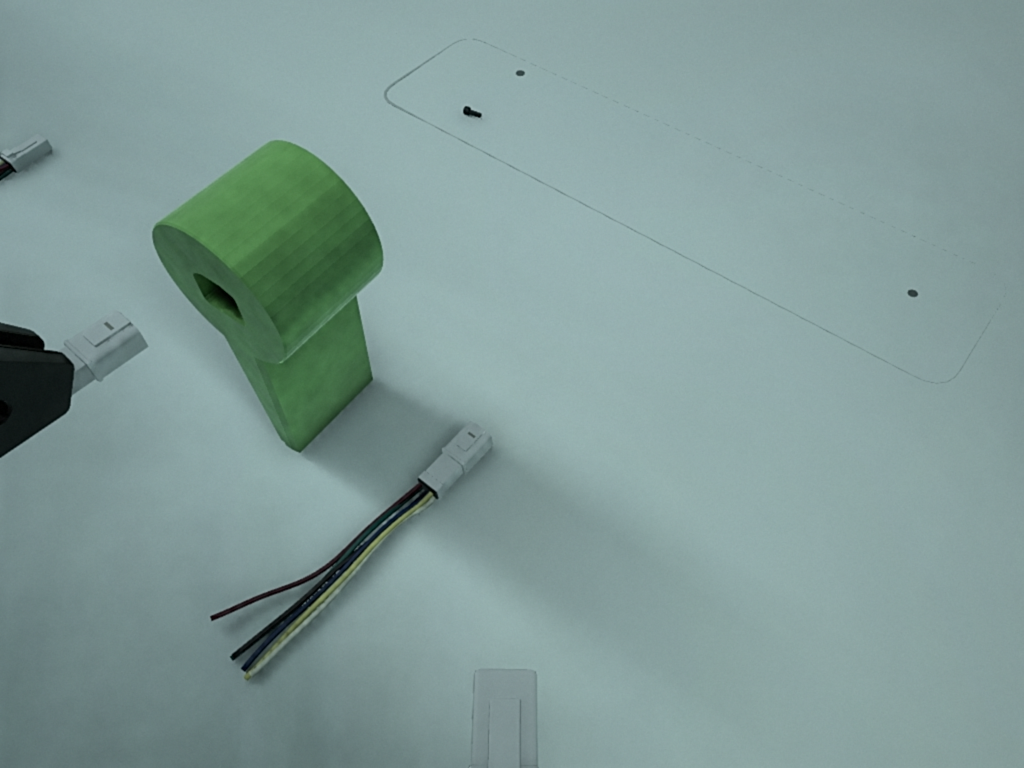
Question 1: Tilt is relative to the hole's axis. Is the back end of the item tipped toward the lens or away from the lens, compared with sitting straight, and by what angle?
Away from the lens, 4.6°
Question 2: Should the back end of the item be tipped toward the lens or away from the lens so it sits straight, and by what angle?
Toward the lens, 4.6°
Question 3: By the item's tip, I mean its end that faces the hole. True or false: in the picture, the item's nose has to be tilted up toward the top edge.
True
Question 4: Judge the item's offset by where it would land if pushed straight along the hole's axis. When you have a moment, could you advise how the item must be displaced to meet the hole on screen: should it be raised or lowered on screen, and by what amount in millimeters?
Lowered, 7.6 mm
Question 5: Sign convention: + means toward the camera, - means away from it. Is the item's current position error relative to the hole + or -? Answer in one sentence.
The error is -.
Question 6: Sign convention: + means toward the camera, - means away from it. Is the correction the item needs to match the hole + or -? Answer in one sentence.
The correction is +.
